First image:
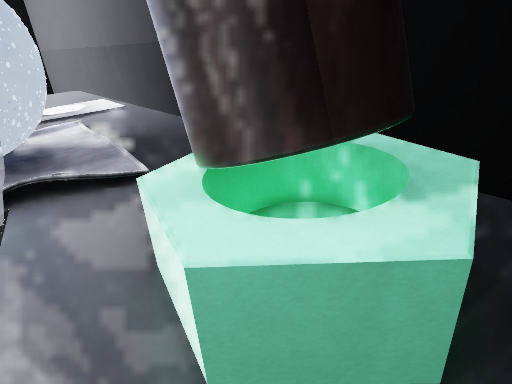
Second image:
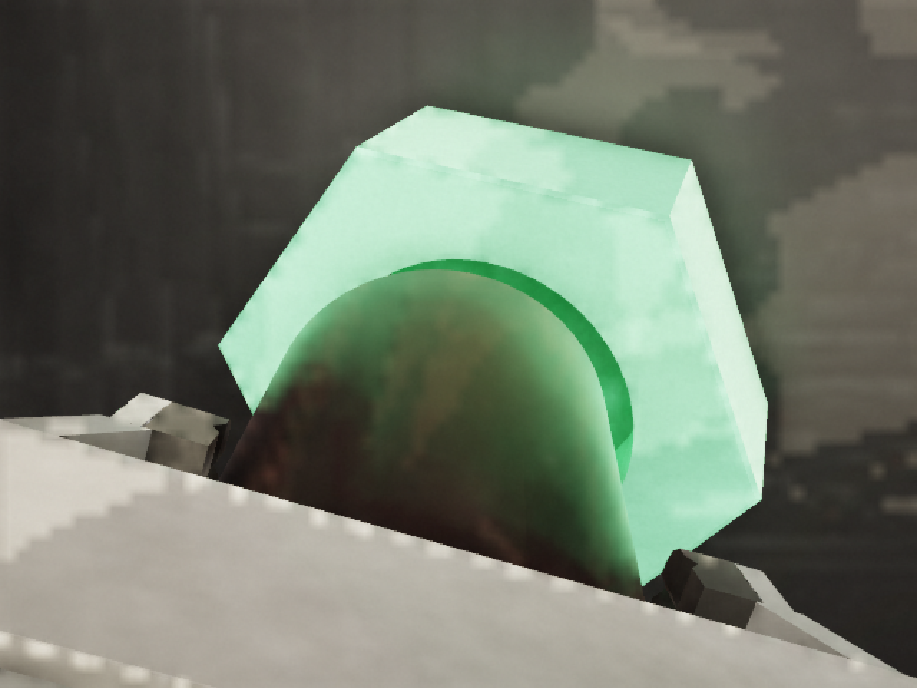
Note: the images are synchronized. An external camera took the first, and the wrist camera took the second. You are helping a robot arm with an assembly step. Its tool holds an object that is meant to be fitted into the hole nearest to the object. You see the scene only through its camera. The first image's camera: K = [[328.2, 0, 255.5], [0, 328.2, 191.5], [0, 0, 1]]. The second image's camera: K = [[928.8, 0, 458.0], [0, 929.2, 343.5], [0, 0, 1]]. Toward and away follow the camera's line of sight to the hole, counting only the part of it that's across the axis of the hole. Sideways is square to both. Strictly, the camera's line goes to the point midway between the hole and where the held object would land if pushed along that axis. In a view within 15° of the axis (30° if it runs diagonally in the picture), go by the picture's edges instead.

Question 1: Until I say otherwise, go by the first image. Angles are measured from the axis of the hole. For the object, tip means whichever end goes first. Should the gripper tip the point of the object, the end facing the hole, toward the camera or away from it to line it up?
Away from it

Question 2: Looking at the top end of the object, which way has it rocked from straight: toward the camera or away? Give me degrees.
Away from the camera, 10.1°

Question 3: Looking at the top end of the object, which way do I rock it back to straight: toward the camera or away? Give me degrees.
Toward the camera, 10.1°

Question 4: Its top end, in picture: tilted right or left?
left

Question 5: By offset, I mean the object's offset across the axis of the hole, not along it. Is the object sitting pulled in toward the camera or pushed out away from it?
Pulled in toward the camera, 5.3 mm.

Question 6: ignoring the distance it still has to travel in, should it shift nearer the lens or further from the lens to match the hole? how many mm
further from the lens, 5.3 mm

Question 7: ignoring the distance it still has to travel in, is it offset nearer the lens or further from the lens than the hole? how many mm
nearer the lens, 5.3 mm
